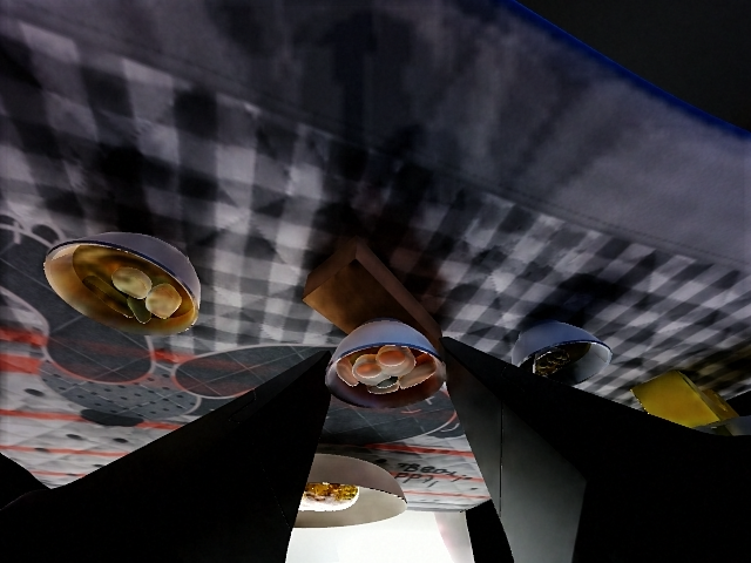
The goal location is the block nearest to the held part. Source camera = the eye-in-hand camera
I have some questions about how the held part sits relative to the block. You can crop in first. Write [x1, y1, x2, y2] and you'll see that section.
[210, 200, 480, 470]
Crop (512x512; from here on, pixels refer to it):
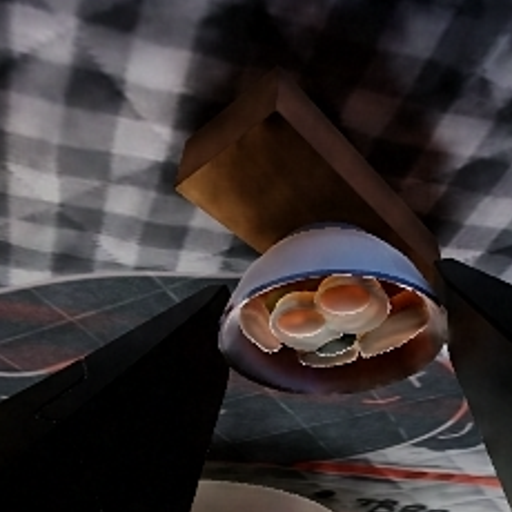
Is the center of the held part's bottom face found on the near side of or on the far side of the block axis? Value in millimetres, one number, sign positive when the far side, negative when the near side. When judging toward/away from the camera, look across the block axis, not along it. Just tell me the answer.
2.9
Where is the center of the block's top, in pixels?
(326, 242)
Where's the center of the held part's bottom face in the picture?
(327, 255)
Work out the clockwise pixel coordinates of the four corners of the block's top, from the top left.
(162, 183), (277, 110), (457, 289), (358, 329)
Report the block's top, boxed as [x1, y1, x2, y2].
[162, 110, 457, 329]
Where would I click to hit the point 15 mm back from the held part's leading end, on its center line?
(331, 318)
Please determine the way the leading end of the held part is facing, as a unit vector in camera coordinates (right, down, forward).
[-0.03, -0.66, 0.75]
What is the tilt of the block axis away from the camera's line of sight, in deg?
51
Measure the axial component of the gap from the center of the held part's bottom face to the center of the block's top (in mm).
1.2
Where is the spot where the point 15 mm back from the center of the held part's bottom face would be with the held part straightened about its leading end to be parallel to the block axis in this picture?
(330, 318)
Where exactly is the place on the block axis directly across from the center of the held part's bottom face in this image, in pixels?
(326, 246)
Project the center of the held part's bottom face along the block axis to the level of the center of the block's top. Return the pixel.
(327, 251)
